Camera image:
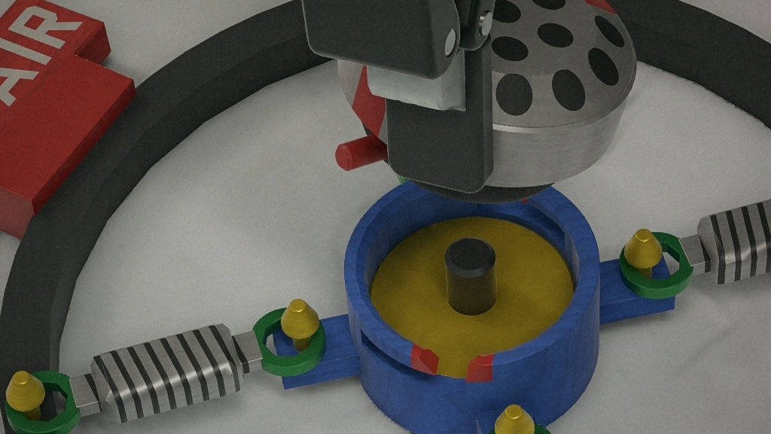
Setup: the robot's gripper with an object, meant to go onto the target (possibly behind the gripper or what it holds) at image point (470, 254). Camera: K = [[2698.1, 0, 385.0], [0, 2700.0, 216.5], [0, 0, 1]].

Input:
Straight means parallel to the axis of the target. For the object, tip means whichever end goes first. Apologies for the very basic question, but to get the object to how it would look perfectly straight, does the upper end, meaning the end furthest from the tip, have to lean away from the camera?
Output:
No

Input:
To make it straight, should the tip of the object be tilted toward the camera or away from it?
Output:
The tip should be tilted 8° away from the camera.

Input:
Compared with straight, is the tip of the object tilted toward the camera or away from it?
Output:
The tip is tilted 8° toward the camera.

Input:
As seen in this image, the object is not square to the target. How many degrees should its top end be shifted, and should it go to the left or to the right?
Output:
16 degrees, to the left

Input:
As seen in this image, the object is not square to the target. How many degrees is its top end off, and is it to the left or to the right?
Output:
16 degrees, to the right

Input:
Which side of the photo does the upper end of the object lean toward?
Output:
The right.
